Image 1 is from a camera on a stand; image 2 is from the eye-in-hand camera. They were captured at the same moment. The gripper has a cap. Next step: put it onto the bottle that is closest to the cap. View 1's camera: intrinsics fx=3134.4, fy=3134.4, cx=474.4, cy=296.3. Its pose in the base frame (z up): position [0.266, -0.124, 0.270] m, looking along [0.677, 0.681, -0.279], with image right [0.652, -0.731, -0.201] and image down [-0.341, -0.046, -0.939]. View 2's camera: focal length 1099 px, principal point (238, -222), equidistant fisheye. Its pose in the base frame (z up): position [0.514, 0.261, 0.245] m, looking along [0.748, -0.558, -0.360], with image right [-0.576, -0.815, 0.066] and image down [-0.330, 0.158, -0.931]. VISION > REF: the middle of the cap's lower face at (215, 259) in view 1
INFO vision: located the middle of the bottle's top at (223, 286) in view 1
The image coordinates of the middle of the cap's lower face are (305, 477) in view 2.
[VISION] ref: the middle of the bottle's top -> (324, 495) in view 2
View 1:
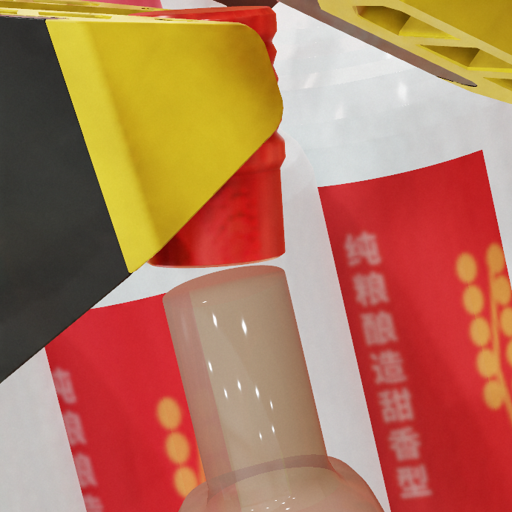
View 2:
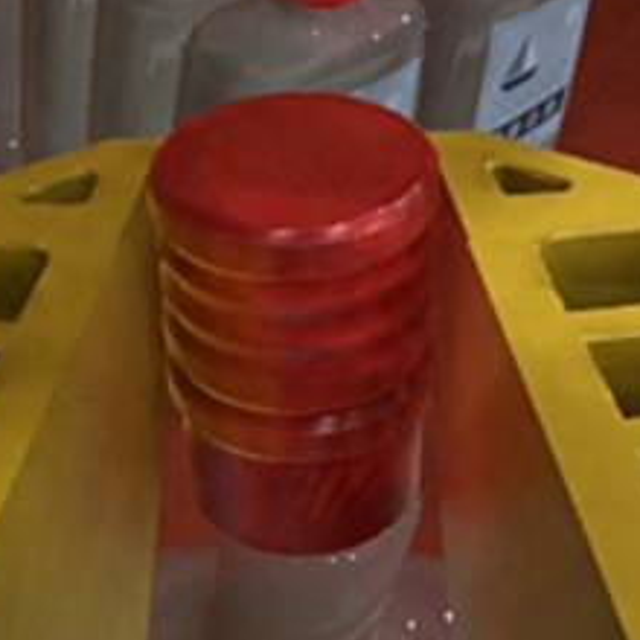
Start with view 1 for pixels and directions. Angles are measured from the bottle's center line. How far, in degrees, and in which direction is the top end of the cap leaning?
10° to the right
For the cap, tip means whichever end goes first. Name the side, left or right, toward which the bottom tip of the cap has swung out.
left
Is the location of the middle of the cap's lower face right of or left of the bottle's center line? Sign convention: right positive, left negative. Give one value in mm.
0
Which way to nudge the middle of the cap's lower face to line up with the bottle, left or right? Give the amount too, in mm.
0 mm
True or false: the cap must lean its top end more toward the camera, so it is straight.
True
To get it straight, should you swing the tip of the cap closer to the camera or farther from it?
farther
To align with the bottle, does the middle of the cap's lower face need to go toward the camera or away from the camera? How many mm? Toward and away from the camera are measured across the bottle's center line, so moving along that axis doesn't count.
toward, 2 mm
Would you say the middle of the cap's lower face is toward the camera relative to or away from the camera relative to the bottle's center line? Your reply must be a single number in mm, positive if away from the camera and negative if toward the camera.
2
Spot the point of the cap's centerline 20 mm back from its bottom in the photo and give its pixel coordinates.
(206, 123)
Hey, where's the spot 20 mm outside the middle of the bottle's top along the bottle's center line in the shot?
(192, 156)
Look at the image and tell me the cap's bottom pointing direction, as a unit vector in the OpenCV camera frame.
[0.05, 0.99, 0.13]
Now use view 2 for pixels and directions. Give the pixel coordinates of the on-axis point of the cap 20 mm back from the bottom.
(299, 319)
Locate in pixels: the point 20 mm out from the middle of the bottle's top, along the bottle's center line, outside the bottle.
(353, 373)
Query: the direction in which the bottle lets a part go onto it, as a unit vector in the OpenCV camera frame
[-0.07, 0.93, 0.36]
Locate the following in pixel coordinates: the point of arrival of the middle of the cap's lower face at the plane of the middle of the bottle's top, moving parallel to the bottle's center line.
(301, 496)
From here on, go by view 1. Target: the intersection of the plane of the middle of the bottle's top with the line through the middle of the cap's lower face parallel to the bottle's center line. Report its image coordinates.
(220, 282)
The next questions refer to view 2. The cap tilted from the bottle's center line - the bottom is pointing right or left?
right
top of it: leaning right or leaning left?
left
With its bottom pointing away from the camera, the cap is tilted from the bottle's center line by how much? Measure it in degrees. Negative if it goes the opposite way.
-8
